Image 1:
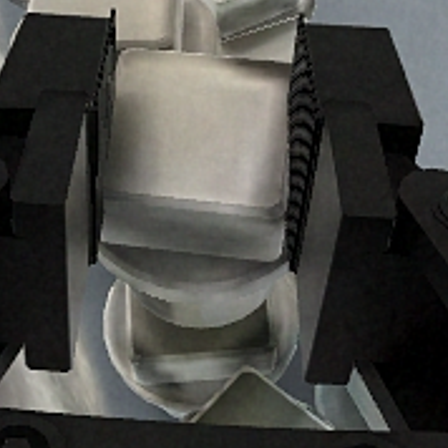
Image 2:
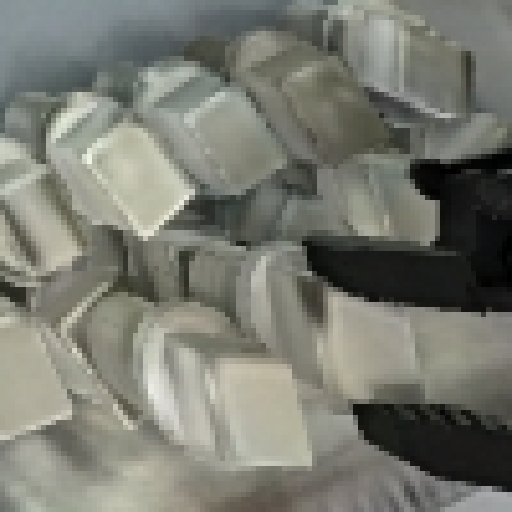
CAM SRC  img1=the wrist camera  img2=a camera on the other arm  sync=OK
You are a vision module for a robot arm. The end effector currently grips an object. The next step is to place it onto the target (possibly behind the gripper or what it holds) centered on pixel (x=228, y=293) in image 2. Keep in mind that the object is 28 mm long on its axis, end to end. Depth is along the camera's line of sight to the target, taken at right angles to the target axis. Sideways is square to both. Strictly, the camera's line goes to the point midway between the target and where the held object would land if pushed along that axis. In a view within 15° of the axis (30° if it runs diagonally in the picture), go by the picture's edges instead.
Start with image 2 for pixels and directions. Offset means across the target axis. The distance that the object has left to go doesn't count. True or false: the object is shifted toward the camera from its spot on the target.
True
